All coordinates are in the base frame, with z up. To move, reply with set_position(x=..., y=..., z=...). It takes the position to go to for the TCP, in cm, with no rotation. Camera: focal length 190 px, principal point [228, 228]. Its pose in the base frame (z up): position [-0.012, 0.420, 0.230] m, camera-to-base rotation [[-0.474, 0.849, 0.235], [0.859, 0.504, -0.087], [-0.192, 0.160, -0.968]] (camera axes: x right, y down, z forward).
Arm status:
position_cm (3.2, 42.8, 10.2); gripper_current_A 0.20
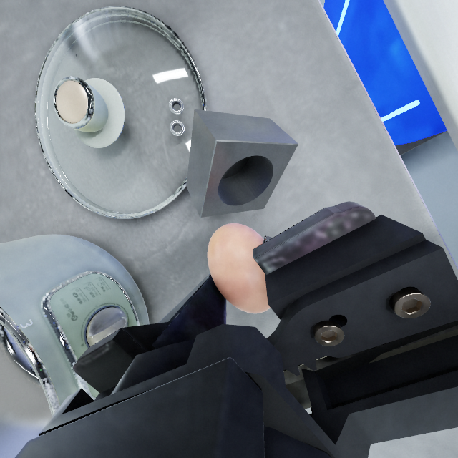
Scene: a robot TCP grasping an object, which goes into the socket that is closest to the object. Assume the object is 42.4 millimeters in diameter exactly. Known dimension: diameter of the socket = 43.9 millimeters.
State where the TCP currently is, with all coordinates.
(3.2, 42.8, 10.2)
